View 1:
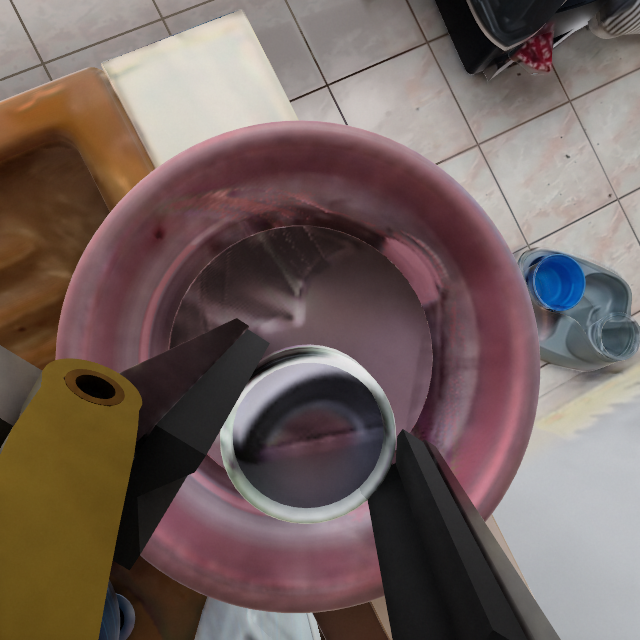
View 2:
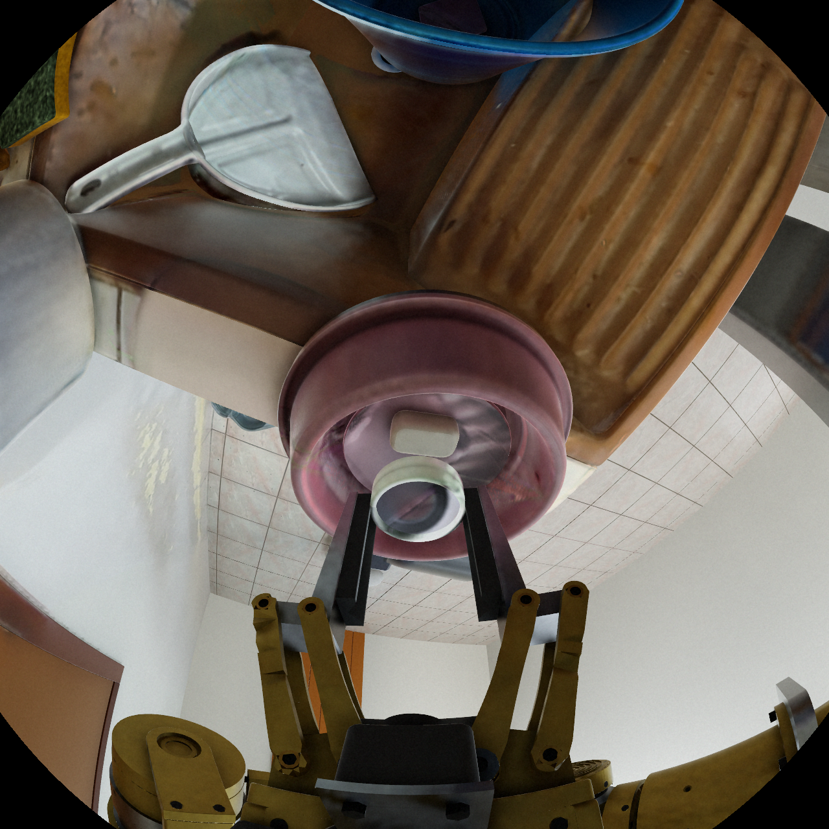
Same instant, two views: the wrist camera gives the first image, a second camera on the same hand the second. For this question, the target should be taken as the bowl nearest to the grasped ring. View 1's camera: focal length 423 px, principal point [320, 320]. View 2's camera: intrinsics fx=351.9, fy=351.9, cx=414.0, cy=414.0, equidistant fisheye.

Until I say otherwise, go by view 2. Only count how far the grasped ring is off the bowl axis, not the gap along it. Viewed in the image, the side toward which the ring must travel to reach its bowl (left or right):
Right
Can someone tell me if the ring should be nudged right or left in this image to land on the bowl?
It should be nudged right.
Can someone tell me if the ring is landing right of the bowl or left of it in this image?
It's landing left of it.
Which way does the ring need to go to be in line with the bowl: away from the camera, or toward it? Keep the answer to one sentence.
It needs to go away from the camera.
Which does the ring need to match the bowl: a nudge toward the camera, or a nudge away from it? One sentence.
It needs a nudge away from the camera.
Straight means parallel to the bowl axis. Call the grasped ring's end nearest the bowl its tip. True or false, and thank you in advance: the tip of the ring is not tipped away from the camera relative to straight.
False
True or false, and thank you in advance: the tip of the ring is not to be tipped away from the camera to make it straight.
True
